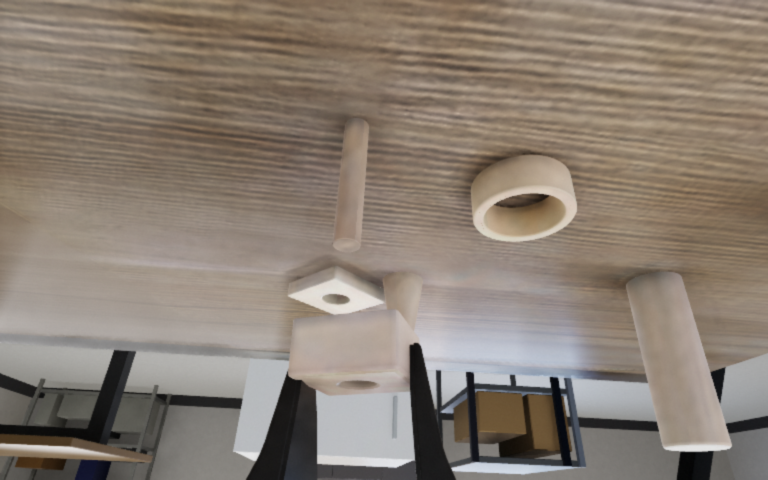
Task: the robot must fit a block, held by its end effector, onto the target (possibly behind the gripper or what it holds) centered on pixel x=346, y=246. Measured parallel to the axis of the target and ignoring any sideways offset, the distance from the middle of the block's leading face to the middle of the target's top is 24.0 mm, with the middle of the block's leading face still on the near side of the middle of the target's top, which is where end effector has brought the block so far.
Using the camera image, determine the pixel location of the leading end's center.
[359, 329]

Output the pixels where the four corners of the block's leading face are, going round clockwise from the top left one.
[291, 318], [397, 307], [420, 339], [330, 346]

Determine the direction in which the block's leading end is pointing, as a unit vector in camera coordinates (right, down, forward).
[0.00, -0.87, 0.49]

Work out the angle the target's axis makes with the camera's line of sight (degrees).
61

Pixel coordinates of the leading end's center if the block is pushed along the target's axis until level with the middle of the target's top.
[364, 256]

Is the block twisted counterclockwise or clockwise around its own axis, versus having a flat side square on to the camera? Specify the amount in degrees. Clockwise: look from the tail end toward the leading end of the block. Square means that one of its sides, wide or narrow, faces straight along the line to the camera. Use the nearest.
19 degrees counterclockwise

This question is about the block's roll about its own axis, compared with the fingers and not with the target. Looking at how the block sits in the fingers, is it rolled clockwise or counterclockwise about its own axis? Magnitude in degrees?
12 degrees counterclockwise

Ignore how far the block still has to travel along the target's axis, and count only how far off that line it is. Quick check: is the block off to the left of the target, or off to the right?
It's off to the right.

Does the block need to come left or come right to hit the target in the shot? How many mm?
Left, 5.9 mm

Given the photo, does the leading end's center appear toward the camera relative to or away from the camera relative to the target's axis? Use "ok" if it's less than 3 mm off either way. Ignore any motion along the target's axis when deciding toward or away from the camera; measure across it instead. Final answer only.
Away

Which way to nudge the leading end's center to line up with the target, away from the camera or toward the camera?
Toward
